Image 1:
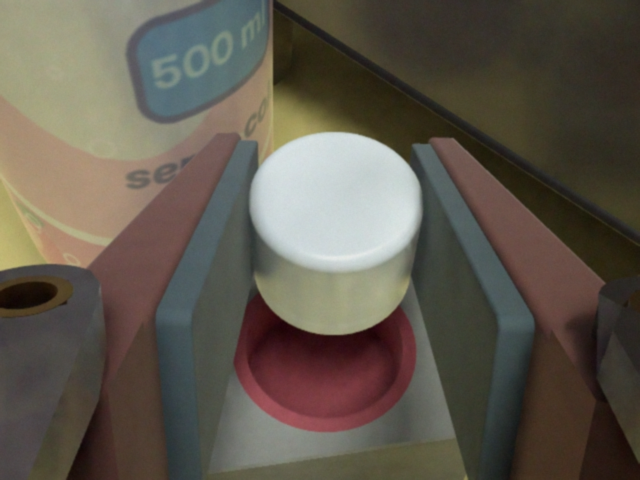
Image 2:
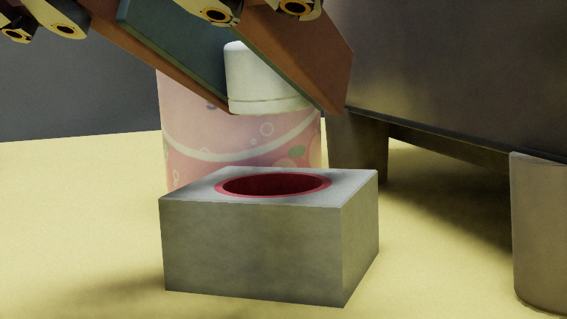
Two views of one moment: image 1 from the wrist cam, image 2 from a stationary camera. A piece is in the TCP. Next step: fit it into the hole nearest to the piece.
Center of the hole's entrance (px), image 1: [324, 343]
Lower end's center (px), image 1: [332, 265]
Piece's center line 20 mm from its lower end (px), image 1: [336, 191]
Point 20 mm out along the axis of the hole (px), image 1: [329, 285]
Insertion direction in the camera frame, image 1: [-0.03, 0.63, 0.78]
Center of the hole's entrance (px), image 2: [272, 183]
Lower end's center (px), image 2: [273, 106]
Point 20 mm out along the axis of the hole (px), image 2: [269, 118]
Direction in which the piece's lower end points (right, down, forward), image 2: [0.10, 0.97, 0.23]
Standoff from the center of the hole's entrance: 23.3 mm
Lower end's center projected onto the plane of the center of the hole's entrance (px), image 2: [276, 182]
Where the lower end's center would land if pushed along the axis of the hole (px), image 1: [326, 336]
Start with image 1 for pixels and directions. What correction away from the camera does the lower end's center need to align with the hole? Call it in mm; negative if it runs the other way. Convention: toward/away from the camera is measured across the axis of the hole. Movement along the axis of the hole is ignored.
-1.7
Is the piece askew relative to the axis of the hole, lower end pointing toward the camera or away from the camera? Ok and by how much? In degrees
Away, 4 deg
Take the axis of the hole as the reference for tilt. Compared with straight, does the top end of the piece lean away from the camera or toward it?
toward
